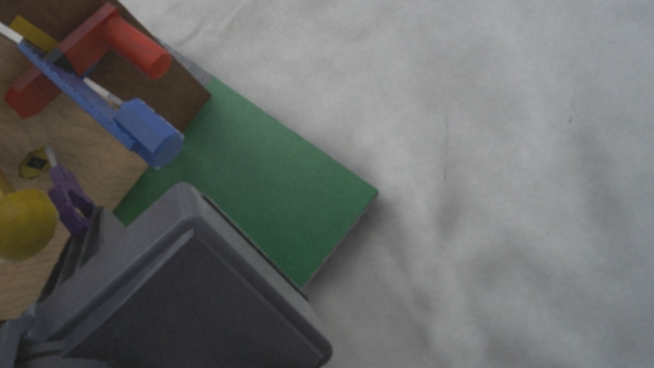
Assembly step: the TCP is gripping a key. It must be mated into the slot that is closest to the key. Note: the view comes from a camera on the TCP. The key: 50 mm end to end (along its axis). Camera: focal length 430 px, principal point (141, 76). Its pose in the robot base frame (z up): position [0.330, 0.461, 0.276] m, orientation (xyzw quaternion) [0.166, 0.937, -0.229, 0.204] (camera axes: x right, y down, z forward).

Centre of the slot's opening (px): (36, 163)
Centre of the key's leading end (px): (50, 148)
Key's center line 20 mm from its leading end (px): (65, 180)
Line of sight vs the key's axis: 51.0°
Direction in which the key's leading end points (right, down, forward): [-0.47, -0.60, 0.65]
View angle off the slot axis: 53.6°
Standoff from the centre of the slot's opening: 3.0 mm
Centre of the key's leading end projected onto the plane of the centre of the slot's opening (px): (47, 145)
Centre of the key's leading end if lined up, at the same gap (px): (40, 167)
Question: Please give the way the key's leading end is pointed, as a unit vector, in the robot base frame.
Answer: [0.36, -0.93, -0.10]
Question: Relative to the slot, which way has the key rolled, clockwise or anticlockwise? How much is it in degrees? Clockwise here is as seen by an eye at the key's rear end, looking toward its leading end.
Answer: Can't tell exactly from this view: somewhere between 13.0° clockwise and 18.0° anticlockwise. I'd look again from closer, or from another side.
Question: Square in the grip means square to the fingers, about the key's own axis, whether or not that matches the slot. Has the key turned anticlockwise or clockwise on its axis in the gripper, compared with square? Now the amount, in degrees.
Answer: Unclear from this view: probably between 24.0° clockwise and 7.0° anticlockwise. A closer look or another angle would help.
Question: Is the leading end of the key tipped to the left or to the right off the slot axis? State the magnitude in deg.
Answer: 11.8° right
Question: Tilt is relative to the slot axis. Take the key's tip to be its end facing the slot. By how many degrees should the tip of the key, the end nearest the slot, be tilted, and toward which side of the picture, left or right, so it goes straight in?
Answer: 11.8° to the left
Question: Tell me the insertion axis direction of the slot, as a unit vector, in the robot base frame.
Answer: [0.52, -0.85, 0.02]
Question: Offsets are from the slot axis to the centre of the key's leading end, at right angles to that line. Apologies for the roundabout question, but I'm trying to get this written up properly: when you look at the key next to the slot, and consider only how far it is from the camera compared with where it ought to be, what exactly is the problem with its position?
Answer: It's too close to the camera
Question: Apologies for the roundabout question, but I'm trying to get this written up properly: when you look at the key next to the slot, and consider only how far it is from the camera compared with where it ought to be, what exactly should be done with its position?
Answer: Move it farther from the camera
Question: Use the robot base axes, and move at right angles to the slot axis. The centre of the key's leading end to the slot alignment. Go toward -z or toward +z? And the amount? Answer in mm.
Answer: 2.5 mm -z
